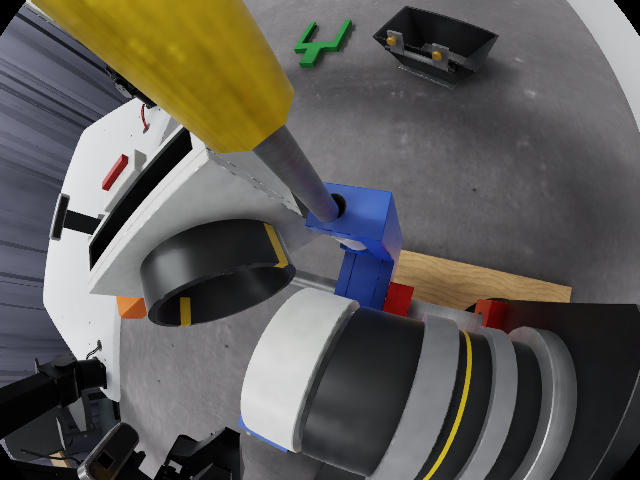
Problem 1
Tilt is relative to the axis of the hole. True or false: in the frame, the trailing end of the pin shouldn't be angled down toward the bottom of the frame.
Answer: False
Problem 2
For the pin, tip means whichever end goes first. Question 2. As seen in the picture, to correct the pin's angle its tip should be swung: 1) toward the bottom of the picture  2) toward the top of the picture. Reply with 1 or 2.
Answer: 2
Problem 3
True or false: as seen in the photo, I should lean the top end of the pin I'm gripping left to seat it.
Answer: True
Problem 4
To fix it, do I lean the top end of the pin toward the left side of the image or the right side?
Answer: Left side
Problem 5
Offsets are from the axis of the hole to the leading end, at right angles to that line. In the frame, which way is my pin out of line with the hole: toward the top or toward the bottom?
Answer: bottom
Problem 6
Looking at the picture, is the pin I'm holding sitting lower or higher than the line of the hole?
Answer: lower
